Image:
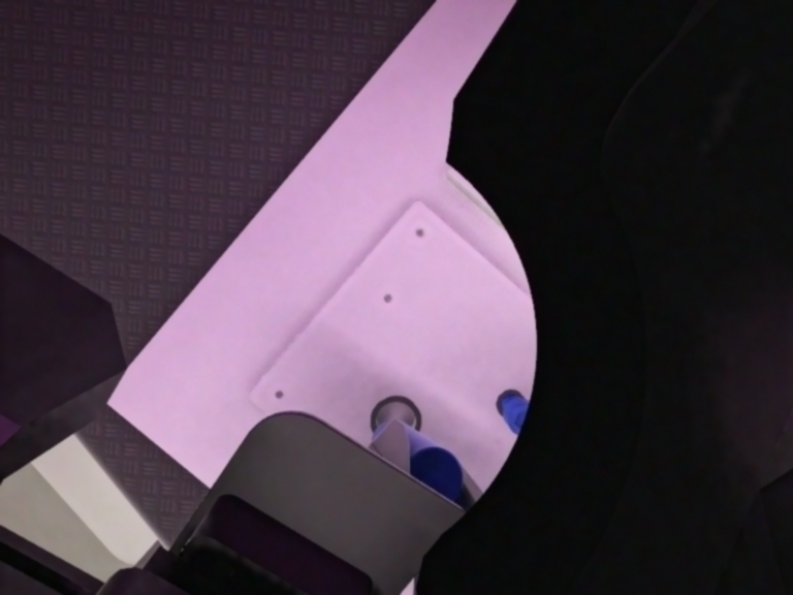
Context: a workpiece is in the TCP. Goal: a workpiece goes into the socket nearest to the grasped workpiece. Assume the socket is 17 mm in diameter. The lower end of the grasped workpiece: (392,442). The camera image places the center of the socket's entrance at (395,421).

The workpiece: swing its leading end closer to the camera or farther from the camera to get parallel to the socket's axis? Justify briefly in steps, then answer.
Leading end at (392,442)
30 mm back along its center line: (413,461)
If it were straight, that would be at (392,484)
The difference has a component of 20.7 px closer to the camera
At about 3.29 px/mm, that's 20.7 / 3.29 = 6.3 mm
Its rear end leans asin(6.3 / 30) = 12° that way, so its leading end points farther from the camera
Answer: Closer
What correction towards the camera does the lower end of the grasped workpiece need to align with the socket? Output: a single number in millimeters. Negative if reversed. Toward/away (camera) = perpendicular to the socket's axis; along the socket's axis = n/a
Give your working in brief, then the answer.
Leading end at (392,442), socket at (395,421)
Gap along the axis ≈ 23.4 mm
Pushed straight in, it lands at (393,419)
Its miss has a component of 2.6 px closer to the camera
Scale that way ≈ 2.31 px/mm
Offset = 2.6 / 2.31 = 1.1 mm
Answer: -1.1
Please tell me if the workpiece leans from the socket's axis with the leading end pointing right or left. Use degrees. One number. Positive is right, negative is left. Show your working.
Leading end at (392,442)
30 mm back along its center line: (413,461)
If it were straight, that would be at (392,484)
The difference has a component of 21.0 px right
At about 3.39 px/mm, that's 21.0 / 3.39 = 6.2 mm
Its rear end leans asin(6.2 / 30) = 12° that way, so its leading end points left
Answer: -12
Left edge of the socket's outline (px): (375,421)
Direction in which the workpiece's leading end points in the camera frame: [-0.21, 0.15, 0.97]
